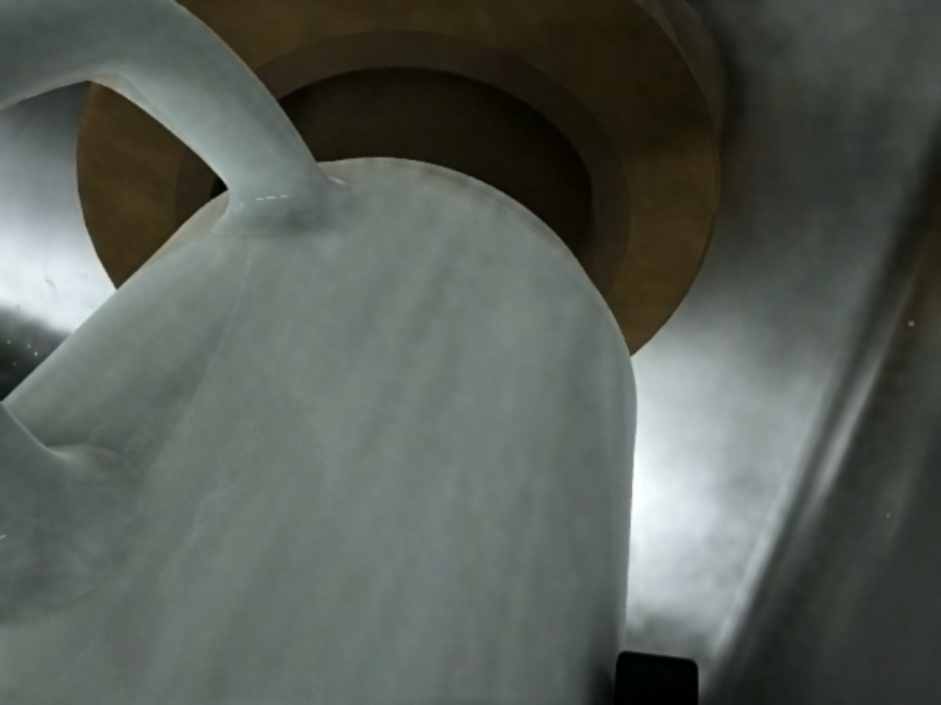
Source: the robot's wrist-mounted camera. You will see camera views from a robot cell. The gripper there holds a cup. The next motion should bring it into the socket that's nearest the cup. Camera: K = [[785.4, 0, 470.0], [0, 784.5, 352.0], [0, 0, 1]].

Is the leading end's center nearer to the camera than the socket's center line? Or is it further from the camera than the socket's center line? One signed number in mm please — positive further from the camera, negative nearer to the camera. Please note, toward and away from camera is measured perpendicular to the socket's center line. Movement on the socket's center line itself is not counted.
-5
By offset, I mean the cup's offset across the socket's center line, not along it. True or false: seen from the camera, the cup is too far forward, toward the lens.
True
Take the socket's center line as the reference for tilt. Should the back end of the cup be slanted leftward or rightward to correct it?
It should be slanted rightward.
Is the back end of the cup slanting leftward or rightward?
It slants leftward.
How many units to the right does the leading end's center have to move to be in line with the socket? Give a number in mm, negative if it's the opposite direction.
-1
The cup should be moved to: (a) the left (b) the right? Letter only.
a
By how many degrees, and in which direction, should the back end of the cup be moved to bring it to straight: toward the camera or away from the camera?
6°, away from the camera
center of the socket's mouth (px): (407, 247)
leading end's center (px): (412, 332)
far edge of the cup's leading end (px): (405, 459)
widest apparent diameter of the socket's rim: 391 px
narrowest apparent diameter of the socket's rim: 306 px
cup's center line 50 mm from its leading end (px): (300, 587)
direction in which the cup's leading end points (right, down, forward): [0.22, -0.63, 0.74]
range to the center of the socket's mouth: 15.7 cm
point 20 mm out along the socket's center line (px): (405, 319)
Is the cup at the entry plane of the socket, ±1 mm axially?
no
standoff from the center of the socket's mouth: 28 mm
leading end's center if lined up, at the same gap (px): (405, 352)
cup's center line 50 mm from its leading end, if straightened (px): (409, 619)
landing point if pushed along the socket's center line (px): (414, 227)
